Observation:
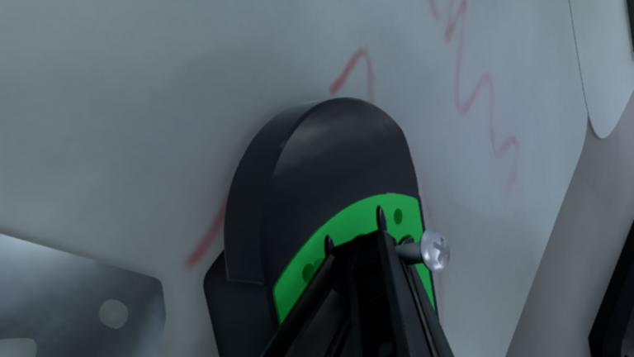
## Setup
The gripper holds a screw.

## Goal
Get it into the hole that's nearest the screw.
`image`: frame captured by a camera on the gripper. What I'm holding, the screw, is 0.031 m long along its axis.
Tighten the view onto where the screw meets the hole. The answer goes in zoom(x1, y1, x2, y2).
zoom(210, 120, 440, 350)
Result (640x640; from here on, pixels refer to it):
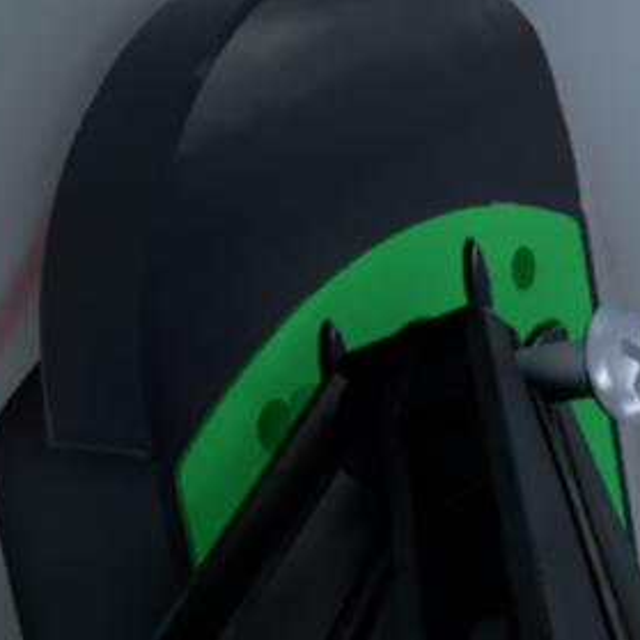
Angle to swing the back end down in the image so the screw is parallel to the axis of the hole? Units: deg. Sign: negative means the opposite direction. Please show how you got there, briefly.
Leading end at [306, 411]
20 mm back along its center line: [510, 379]
If it were straight, that would be at [537, 432]
The difference has a component of 48.8 px up in the image
At about 14.84 px/mm, that's 48.8 / 14.84 = 3.3 mm
Its back end leans asin(3.3 / 20) = 9° that way, so its leading end points down in the image
=> 9
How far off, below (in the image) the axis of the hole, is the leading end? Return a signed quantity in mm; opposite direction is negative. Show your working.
Leading end at [306, 411], hole at [275, 427]
Gap along the axis ≈ 3.6 mm
Pushed straight in, it lands at [270, 408]
Its miss has a component of 18.8 px up in the image
Scale that way ≈ 13.14 px/mm
Offset = 18.8 / 13.14 = 1.4 mm
=> -1.4
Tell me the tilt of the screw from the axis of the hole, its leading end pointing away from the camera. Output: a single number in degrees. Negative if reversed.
9
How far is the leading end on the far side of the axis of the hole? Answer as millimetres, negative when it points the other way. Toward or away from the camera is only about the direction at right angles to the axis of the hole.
-0.9
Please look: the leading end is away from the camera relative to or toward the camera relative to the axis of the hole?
Toward
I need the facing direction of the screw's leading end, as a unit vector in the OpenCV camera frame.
[-0.68, 0.21, 0.70]
